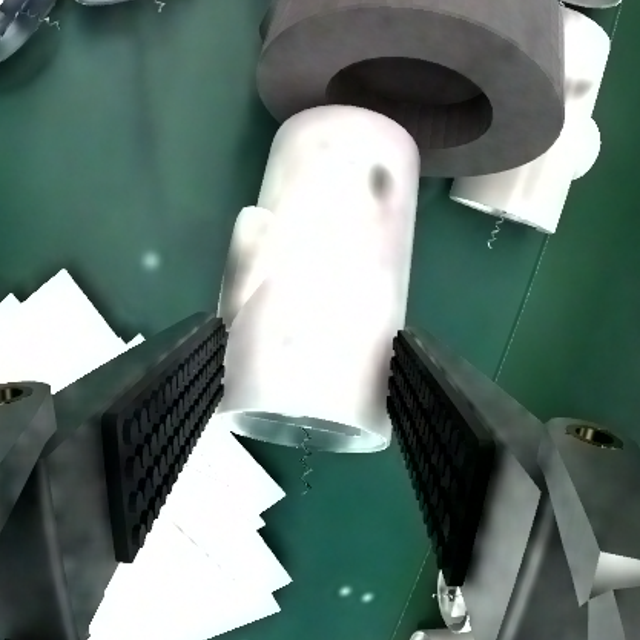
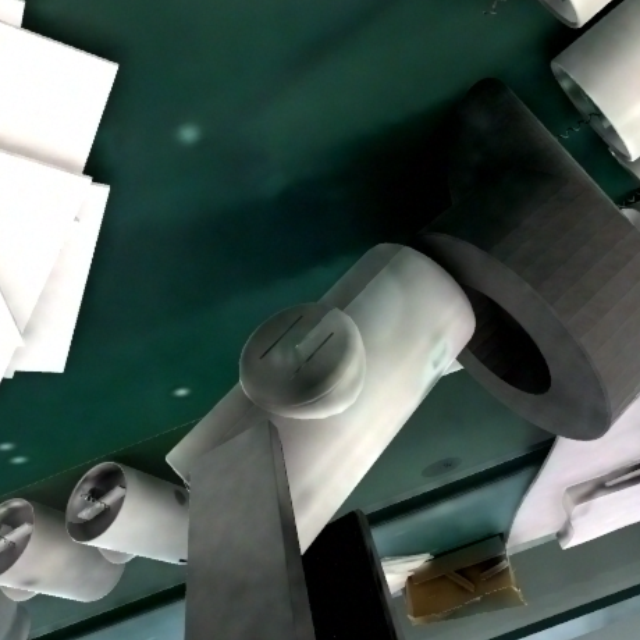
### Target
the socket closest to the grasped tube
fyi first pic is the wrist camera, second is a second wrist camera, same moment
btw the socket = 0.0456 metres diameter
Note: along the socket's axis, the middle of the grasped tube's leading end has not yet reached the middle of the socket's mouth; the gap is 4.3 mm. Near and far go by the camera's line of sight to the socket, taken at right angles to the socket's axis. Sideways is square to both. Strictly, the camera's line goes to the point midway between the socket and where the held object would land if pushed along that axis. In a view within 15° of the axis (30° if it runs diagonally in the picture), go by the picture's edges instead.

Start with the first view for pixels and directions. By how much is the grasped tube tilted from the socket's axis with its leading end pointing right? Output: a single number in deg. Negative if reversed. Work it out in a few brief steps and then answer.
Leading end at (347, 149)
50 mm back along its center line: (324, 286)
If it were straight, that would be at (320, 296)
The difference has a component of 3.7 px right
At about 3.59 px/mm, that's 3.7 / 3.59 = 1.0 mm
Its back end leans asin(1.0 / 50) = 1° that way, so its leading end points left
Answer: -1
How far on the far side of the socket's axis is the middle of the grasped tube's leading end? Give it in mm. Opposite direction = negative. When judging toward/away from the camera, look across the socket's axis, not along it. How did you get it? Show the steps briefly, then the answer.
The first view: leading end at (347, 149), socket at (408, 107)
The second view: leading end at (422, 289), socket at (491, 339)
Let g be the gap along the axis, d the offset away from the first view's camera, and s the offset to the right in the first view
s ≈ -15.3 mm
In the first view it looks 16.2 mm out along the axis: 0.82 g + 0.57 d + 0.03 s = 16.2
In the second view it looks -27.4 mm across the axis (down is positive): -0.76 d + 0.65 s = -27.4
Solving: g = 4.4 mm, d = 23.0 mm
Answer: 23.0
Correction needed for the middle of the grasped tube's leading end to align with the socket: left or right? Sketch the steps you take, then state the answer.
Leading end at (347, 149), socket at (408, 107)
Gap along the axis ≈ 4.3 mm
Pushed straight in, it lands at (349, 138)
Its miss has a component of 53.3 px left
Scale that way ≈ 3.48 px/mm
Offset = 53.3 / 3.48 = 15.3 mm
Answer: Right
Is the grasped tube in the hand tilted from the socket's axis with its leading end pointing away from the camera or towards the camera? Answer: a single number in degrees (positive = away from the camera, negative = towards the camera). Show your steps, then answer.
If it were straight, the grasped tube would be seen about 60° from end-on
It's seen about 50° from end-on
Its back end leans 60 - 50 = 10° towards the camera, so its leading end points away from the camera
Answer: 10
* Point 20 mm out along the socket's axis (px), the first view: (399, 166)
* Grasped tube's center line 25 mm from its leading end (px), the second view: (376, 341)
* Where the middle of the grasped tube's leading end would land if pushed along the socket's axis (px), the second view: (431, 282)
